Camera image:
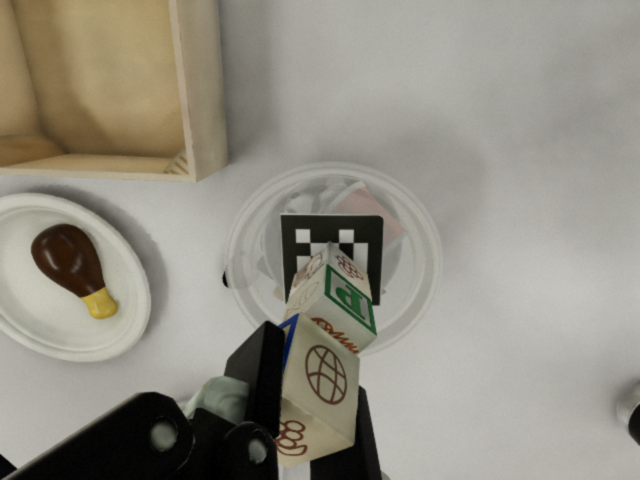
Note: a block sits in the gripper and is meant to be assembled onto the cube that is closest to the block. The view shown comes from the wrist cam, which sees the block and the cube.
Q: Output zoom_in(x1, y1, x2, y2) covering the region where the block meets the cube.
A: zoom_in(140, 190, 420, 470)
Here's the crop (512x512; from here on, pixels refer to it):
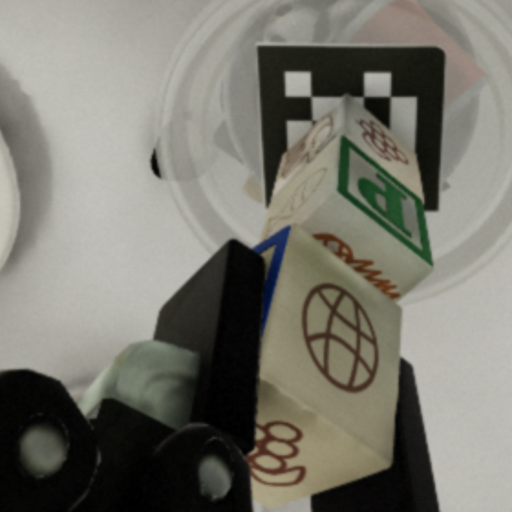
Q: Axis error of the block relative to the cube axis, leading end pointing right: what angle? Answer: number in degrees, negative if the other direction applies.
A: 4
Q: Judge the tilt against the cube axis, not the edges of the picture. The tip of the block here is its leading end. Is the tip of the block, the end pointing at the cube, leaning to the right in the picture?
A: Yes
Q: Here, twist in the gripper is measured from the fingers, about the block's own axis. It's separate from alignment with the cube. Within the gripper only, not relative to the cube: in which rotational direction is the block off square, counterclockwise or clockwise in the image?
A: Clockwise
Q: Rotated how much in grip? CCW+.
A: -3°
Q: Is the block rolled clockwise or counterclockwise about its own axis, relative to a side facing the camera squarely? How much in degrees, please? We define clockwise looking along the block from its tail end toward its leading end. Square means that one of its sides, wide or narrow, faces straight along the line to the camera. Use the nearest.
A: Clockwise, 35°
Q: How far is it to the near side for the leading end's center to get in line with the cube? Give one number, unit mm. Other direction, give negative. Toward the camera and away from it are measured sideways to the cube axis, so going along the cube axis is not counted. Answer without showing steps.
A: -6.3
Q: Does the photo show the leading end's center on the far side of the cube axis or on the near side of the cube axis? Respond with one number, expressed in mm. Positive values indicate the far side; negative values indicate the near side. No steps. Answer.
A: -6.3
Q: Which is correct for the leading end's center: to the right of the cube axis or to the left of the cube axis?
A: Left
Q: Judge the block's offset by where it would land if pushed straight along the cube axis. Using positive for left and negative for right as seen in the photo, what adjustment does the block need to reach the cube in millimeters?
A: -8.8 mm
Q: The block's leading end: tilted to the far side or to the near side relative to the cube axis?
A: Near side
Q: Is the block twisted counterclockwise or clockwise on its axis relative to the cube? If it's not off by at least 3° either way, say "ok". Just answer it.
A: Clockwise
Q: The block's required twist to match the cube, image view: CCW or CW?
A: CCW
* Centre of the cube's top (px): (341, 272)
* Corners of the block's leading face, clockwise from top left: (193, 283), (293, 218), (405, 308), (300, 359)
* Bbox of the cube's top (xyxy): [248, 189, 437, 347]
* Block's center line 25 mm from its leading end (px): (269, 422)
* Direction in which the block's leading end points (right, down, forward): [0.14, -0.56, 0.82]
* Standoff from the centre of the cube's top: 17.0 mm
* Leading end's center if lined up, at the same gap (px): (339, 326)
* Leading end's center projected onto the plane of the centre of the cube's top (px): (304, 244)
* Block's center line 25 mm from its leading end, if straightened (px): (281, 400)
